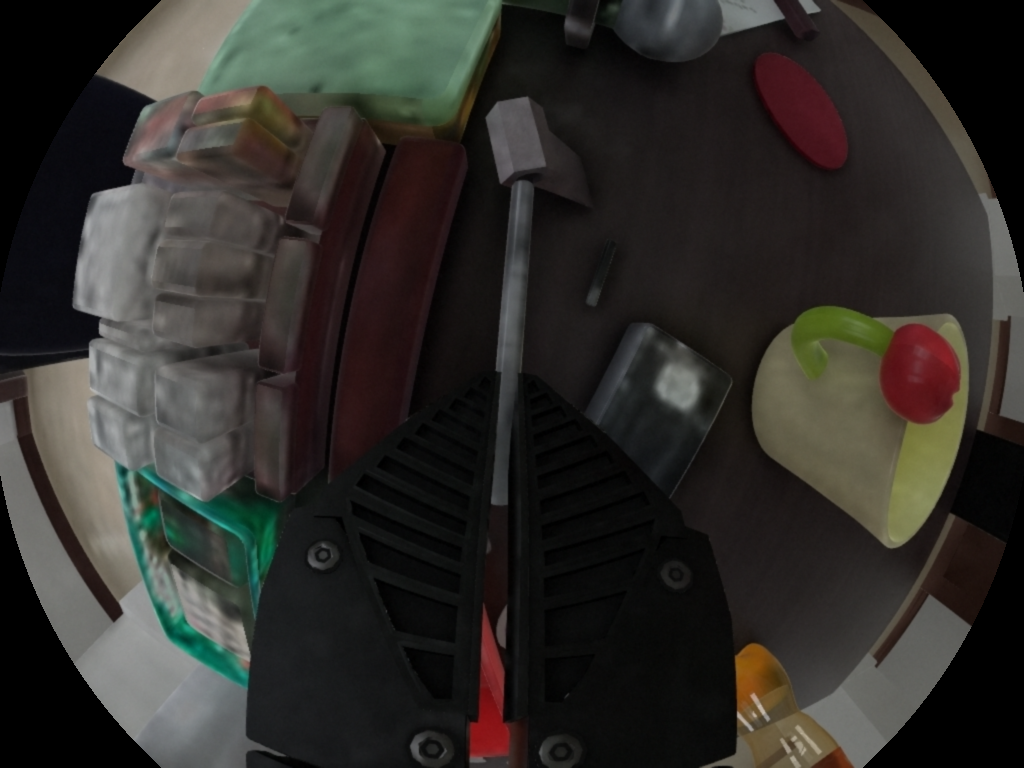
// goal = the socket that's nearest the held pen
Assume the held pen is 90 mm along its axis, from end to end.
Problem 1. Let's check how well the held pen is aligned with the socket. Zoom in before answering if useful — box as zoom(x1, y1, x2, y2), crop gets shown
zoom(450, 160, 580, 290)
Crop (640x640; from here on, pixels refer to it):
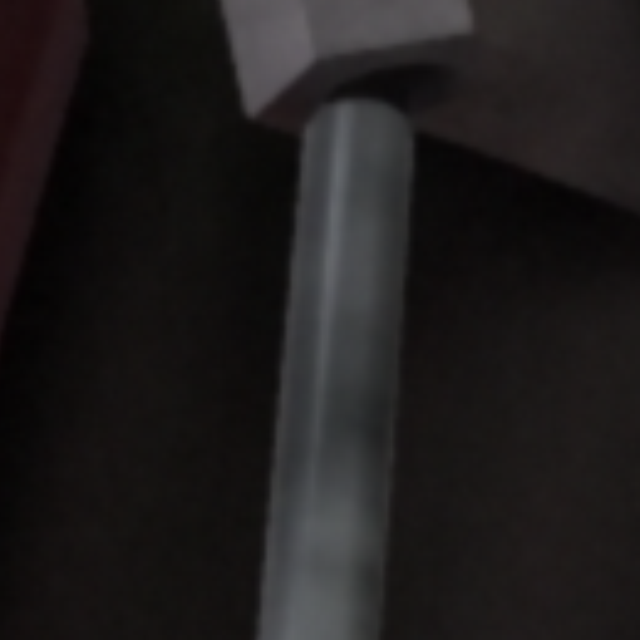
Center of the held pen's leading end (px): (360, 122)
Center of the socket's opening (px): (396, 92)
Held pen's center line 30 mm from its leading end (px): (323, 575)
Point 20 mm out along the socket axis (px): (463, 396)
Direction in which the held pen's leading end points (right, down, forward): [0.08, -1.00, 0.04]
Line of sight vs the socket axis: 69°
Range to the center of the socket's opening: 11.2 cm
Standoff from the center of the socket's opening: 2 mm

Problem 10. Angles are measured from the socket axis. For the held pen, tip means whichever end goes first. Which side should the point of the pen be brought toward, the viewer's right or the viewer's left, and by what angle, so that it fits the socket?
The viewer's left, 13°

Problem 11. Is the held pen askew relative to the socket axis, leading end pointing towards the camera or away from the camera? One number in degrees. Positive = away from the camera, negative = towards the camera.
15

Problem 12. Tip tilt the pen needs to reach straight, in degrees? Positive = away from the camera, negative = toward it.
-15°

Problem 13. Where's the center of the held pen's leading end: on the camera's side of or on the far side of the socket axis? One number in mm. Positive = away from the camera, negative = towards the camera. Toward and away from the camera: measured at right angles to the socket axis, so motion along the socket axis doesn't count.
-1

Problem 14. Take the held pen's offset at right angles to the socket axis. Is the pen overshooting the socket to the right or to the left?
left

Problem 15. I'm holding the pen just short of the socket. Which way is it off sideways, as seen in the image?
Left.
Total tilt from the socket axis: 20°
